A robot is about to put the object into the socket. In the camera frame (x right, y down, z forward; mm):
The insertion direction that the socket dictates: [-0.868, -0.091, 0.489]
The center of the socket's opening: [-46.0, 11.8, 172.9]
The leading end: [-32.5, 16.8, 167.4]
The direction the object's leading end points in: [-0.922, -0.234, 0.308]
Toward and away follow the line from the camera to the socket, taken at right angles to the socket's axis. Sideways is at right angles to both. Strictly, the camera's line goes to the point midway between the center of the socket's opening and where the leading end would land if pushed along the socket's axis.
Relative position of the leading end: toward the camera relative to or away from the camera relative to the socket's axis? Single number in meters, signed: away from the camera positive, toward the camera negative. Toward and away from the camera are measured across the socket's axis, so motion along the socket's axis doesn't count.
0.0025
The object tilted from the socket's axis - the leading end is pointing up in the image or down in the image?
Up
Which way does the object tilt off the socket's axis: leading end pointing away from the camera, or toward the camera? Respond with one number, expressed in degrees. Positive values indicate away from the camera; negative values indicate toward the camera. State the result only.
-12
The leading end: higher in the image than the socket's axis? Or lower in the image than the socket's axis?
Lower
